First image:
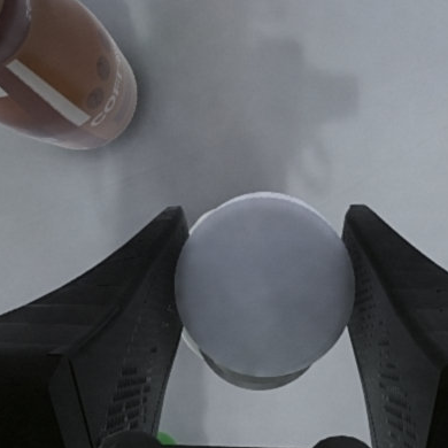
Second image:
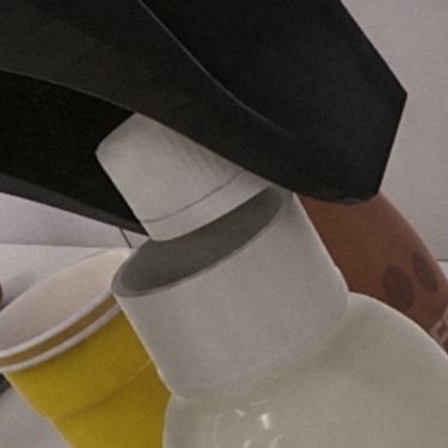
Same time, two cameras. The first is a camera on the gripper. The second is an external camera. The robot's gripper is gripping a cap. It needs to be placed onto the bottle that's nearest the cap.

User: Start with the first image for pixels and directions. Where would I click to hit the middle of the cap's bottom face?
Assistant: (265, 271)
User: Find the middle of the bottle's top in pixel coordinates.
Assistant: (260, 324)
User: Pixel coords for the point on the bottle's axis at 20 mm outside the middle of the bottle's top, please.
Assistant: (268, 349)
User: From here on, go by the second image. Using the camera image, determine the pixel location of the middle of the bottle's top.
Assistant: (200, 236)
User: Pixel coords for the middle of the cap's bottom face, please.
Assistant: (246, 170)
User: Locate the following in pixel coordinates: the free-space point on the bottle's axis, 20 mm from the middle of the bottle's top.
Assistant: (140, 130)
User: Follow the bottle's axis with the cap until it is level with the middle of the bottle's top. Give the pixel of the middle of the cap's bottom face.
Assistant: (257, 191)
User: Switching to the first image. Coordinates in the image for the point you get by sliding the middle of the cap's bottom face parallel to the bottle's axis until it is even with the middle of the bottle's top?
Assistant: (263, 269)
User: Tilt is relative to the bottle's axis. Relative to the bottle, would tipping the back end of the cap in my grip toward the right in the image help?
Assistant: Yes
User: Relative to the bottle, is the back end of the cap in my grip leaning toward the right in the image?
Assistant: No
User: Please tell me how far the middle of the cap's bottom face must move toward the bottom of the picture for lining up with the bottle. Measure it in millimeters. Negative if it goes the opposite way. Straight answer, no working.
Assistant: 13.8
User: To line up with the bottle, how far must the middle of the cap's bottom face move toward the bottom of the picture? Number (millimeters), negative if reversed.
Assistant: 13.8
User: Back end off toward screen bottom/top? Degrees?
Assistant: Toward screen bottom, 2.6°
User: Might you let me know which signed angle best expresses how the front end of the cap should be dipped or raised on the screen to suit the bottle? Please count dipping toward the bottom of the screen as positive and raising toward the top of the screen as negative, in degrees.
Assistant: +2.6°
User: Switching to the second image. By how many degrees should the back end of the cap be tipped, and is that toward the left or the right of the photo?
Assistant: 5.7°, toward the right.
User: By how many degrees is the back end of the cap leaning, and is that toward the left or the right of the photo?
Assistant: 5.7°, toward the left.
